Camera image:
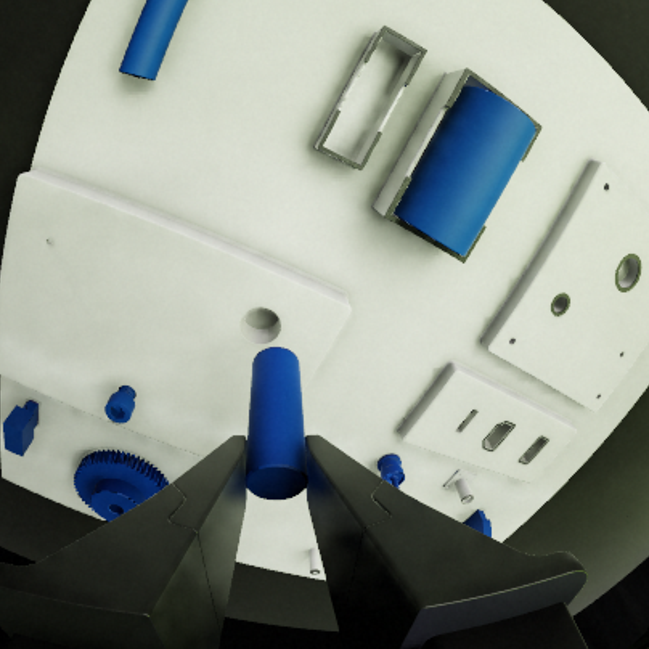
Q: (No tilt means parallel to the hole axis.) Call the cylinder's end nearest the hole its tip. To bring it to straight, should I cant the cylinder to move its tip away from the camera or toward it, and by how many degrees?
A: Tip away from the camera, 6°

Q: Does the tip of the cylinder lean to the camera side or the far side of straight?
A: It leans to the camera side, by 6°.

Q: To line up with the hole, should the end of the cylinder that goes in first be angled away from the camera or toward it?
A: away

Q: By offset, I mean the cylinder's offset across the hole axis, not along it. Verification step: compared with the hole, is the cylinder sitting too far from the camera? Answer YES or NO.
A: NO

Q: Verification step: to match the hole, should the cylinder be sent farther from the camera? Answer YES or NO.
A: YES

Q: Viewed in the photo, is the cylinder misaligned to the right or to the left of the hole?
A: Right

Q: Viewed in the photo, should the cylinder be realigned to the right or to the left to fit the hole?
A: Left
